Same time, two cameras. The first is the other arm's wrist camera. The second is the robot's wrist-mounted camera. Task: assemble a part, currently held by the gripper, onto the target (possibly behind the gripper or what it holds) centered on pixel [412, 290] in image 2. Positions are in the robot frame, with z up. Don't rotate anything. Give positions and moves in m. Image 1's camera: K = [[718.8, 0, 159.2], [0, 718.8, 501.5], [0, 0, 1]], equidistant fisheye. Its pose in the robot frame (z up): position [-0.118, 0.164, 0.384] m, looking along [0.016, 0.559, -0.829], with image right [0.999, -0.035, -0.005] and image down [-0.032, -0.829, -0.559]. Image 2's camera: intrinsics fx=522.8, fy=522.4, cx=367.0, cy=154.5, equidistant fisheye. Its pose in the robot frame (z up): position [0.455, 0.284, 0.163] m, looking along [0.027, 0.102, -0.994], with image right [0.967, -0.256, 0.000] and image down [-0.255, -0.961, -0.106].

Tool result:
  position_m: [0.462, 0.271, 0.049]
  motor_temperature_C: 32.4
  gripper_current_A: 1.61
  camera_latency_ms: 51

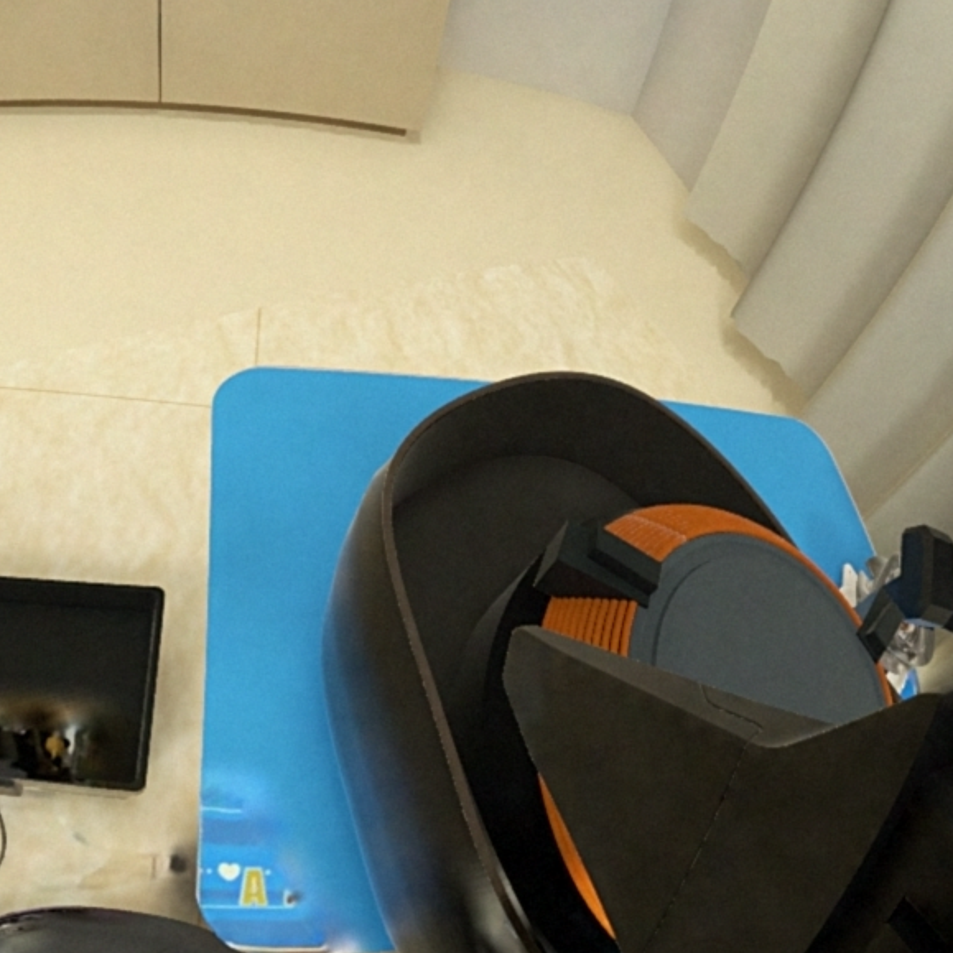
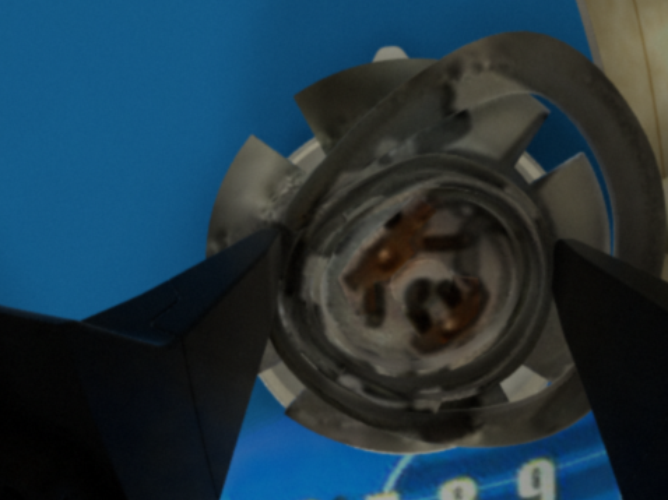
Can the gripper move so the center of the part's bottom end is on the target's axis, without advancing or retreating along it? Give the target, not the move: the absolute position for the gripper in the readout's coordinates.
[0.462, 0.262, 0.049]

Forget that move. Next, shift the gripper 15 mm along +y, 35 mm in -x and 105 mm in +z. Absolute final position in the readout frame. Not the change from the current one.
[0.427, 0.286, 0.154]
